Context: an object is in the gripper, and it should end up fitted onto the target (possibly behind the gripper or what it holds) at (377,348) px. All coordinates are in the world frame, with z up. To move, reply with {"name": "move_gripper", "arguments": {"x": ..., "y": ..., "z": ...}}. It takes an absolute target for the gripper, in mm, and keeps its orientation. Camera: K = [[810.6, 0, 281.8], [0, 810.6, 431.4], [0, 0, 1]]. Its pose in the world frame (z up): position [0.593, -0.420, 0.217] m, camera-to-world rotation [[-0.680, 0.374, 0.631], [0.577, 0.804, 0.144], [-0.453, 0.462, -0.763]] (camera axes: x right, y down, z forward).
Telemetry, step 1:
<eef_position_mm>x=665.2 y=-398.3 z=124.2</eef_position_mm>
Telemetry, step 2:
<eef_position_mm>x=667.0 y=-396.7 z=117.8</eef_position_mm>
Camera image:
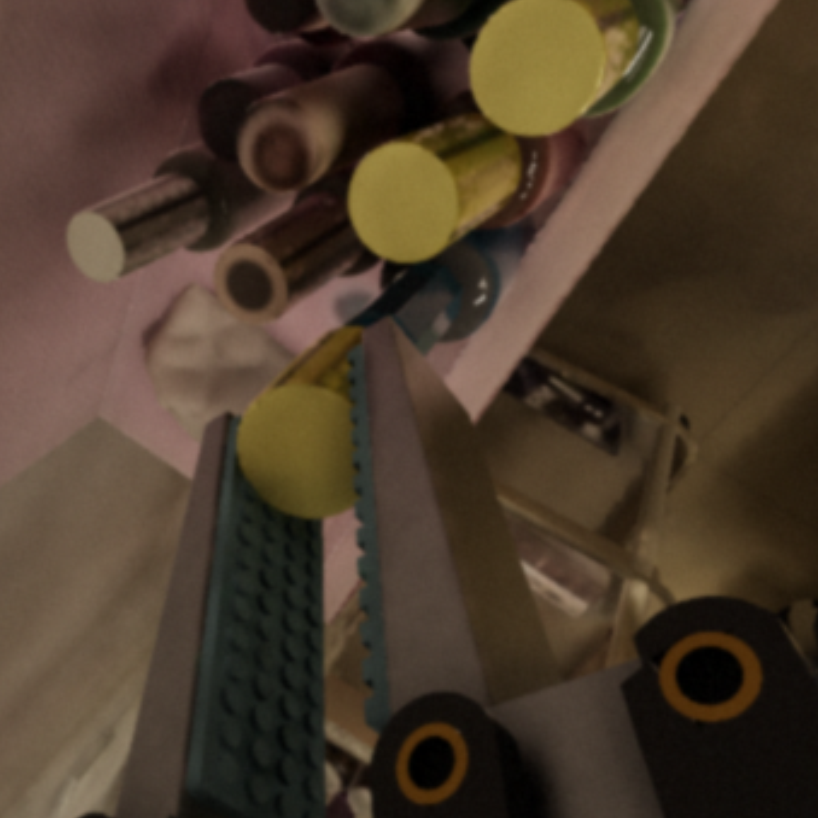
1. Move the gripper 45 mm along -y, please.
{"name": "move_gripper", "arguments": {"x": 667.0, "y": -441.7, "z": 117.8}}
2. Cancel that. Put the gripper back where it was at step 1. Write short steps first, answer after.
Now at x=667.0 y=-396.7 z=117.8
Move by x=-1.8 y=-1.6 z=6.4
x: 667.0 - 1.8 = 665.2
y: -396.7 - 1.6 = -398.3
z: 117.8 + 6.4 = 124.2
Answer: {"name": "move_gripper", "arguments": {"x": 665.2, "y": -398.3, "z": 124.2}}
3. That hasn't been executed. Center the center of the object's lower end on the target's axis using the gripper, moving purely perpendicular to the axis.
{"name": "move_gripper", "arguments": {"x": 669.4, "y": -397.5, "z": 117.8}}
